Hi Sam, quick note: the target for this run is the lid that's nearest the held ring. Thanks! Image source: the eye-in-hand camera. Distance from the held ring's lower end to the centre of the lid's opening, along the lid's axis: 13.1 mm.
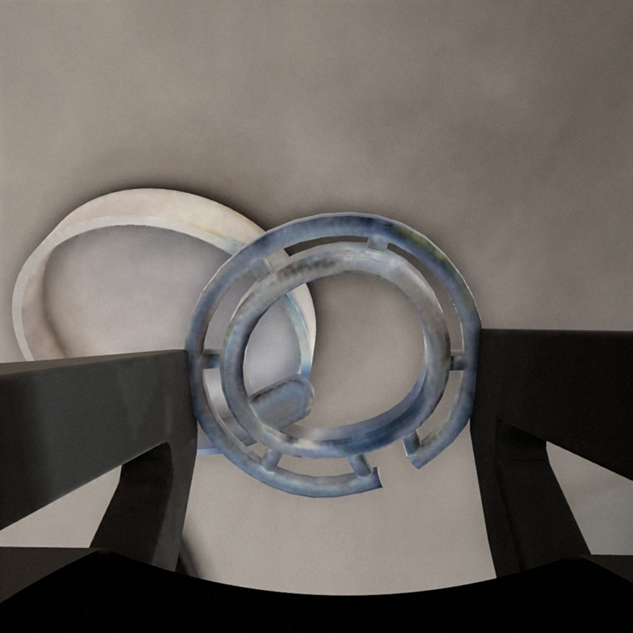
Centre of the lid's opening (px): (160, 349)
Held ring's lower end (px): (338, 361)
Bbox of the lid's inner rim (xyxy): [22, 224, 301, 448]
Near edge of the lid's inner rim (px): (187, 233)
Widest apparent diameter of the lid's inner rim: 289 px
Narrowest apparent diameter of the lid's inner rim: 209 px
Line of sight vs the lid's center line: 43 degrees
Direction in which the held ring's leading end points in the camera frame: [0.03, -0.38, 0.92]
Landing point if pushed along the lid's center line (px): (347, 303)

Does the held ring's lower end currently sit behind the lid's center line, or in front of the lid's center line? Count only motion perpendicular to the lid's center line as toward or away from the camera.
In front

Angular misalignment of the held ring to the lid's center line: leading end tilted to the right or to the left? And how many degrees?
1 degree left

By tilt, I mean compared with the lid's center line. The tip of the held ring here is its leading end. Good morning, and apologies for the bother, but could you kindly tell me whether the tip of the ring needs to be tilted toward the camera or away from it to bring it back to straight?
Toward

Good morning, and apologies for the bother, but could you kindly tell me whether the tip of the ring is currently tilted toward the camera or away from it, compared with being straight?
Away
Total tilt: 15 degrees
